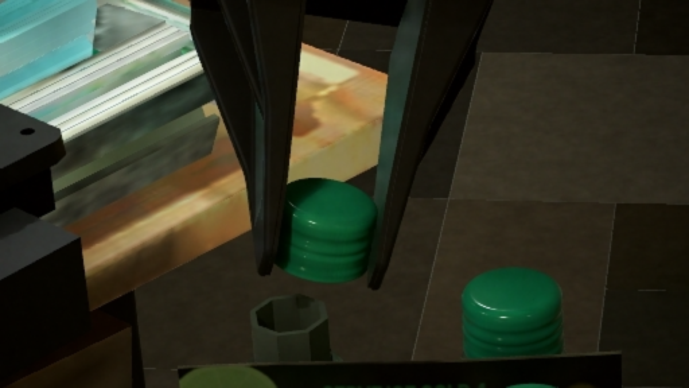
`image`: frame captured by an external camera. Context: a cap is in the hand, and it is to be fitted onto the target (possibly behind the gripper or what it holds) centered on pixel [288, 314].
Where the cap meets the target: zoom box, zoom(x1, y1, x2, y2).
zoom(170, 138, 420, 388)
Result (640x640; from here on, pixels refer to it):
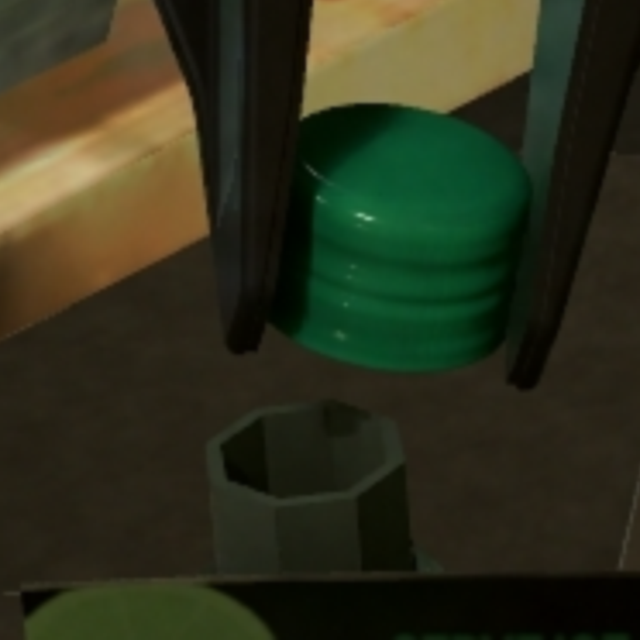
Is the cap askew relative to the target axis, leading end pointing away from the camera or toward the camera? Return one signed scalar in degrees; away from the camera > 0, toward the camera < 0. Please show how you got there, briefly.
If it were straight, the cap would be seen about 60° from end-on
It's seen about 62° from end-on
Its rear end leans 62 - 60 = 2° away from the camera, so its leading end points toward the camera
Answer: -2
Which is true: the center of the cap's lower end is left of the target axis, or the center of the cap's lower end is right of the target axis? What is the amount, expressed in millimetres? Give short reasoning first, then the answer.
Leading end at (378, 306), target at (304, 452)
Gap along the axis ≈ 15.8 mm
Pushed straight on, it lands at (389, 446)
Its miss has a component of 84.8 px right
Scale that way ≈ 10.22 px/mm
Offset = 84.8 / 10.22 = 8.3 mm
Answer: 8.3 mm right
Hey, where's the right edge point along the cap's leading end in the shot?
(508, 323)
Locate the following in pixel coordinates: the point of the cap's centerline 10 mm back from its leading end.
(396, 216)
